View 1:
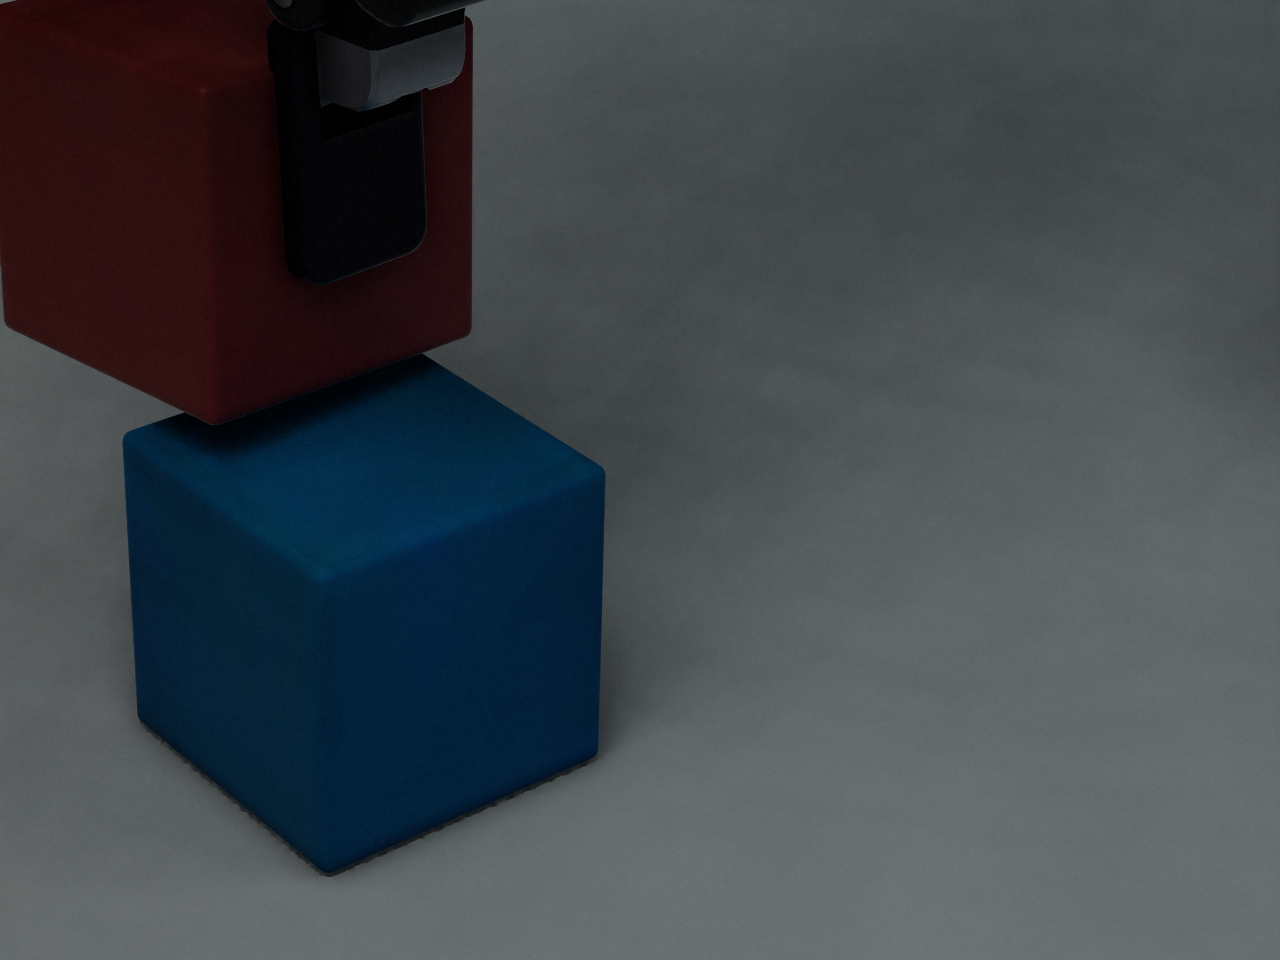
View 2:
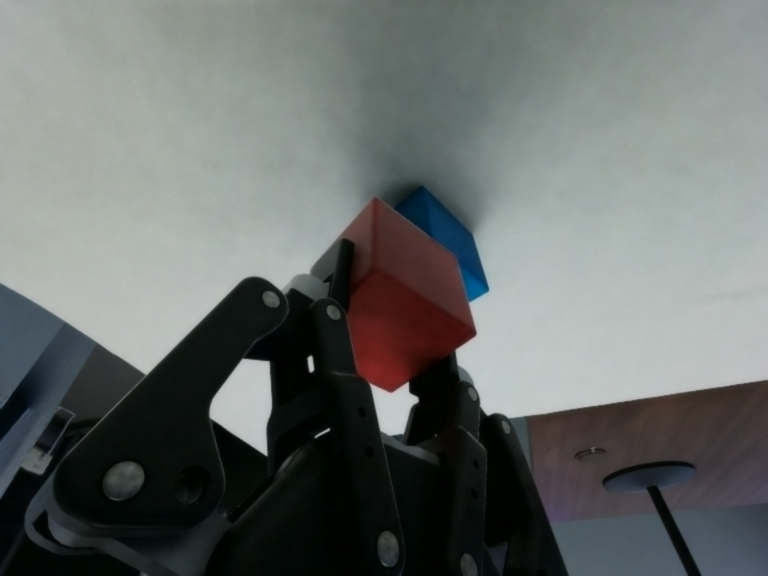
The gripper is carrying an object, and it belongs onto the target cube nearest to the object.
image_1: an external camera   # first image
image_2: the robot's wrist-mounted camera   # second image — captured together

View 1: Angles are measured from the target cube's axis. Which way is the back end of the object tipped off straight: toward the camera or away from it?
The back end is tipped away from the camera.

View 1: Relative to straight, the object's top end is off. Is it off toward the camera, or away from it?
away

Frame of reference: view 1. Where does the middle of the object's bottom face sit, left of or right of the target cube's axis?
Left

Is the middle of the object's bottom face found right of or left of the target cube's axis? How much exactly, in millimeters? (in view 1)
Left, 17 mm

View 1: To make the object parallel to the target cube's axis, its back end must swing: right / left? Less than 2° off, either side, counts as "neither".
neither

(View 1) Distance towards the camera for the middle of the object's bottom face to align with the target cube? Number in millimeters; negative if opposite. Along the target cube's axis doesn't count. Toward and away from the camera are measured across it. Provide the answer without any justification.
28

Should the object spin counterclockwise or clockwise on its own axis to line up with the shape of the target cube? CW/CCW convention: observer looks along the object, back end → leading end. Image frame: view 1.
Clockwise

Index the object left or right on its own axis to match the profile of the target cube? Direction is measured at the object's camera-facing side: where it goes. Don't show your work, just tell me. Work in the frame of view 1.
Left

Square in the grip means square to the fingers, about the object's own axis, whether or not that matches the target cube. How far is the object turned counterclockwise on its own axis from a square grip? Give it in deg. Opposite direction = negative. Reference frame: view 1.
2
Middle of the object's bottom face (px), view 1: (238, 333)
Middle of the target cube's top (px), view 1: (362, 447)
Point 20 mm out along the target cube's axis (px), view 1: (360, 321)
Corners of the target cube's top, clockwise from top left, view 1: (116, 429), (401, 334), (611, 466), (318, 576)
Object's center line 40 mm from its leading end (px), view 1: (231, 73)
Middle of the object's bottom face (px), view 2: (382, 262)
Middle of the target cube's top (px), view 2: (425, 291)
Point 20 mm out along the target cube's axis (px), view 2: (429, 321)
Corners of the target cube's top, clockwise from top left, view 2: (358, 292), (432, 238), (491, 291), (419, 332)
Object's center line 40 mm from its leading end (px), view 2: (383, 324)
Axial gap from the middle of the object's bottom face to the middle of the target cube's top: 4 mm
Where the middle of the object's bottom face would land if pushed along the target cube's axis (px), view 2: (382, 256)
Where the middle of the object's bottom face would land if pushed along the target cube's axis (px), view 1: (239, 356)

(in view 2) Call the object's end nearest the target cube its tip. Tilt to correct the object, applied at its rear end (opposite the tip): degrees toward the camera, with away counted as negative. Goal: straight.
-5°

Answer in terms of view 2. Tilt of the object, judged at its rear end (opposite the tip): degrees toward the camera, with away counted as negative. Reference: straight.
5°
